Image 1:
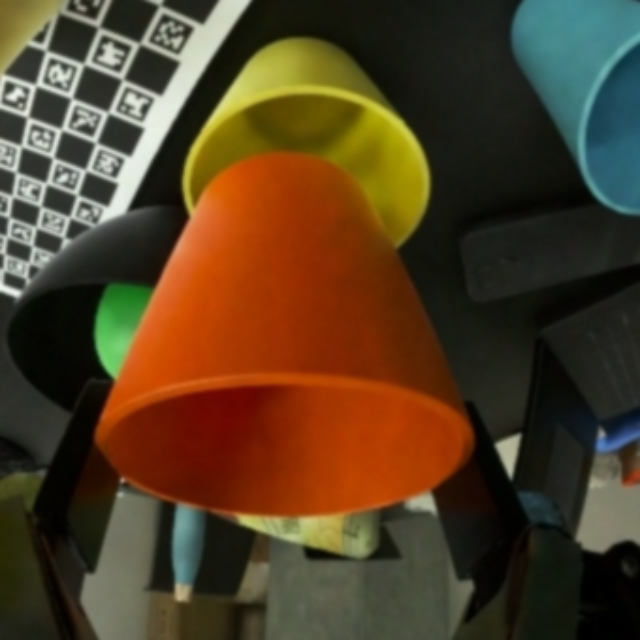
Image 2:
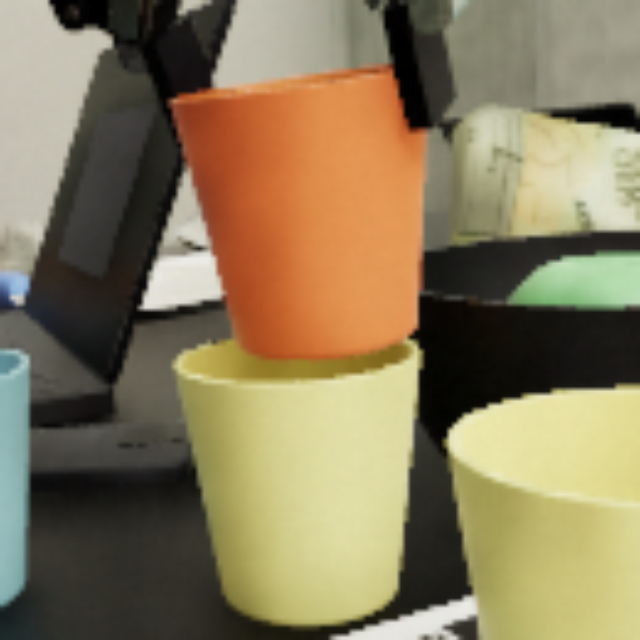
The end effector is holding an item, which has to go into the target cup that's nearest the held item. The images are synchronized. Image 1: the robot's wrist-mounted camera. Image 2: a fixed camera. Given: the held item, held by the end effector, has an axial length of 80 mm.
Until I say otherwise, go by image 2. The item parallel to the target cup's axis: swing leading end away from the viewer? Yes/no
No
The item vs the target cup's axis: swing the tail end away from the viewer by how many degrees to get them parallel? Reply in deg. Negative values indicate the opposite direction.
4
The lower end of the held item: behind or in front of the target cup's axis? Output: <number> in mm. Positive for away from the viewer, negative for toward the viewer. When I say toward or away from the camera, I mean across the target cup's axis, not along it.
5.1
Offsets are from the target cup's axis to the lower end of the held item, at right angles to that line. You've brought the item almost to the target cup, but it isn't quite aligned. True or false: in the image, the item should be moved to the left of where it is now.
True
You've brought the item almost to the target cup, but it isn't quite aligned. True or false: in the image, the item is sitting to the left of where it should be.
False
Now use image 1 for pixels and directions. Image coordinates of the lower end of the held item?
[284, 228]
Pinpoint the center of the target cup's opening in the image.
[307, 199]
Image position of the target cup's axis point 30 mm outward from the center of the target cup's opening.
[309, 269]
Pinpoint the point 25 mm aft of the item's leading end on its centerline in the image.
[285, 283]
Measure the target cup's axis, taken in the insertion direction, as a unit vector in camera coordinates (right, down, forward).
[0.05, -0.87, 0.49]
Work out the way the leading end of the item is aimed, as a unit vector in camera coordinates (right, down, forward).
[0.03, -0.82, 0.57]
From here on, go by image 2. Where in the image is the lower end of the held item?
[326, 335]
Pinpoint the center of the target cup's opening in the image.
[295, 354]
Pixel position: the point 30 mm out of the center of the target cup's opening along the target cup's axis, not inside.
[289, 260]
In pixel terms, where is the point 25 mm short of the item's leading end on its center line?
[317, 259]
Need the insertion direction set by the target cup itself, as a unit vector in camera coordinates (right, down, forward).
[0.08, 0.98, 0.20]
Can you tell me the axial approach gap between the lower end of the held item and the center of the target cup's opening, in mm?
4.3
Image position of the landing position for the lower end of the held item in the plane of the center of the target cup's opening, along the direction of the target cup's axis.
[327, 349]
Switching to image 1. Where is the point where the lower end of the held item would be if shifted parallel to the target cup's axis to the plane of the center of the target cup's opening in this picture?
[285, 219]
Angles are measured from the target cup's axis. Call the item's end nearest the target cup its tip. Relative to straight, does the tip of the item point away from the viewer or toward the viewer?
away
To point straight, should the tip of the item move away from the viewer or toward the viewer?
toward
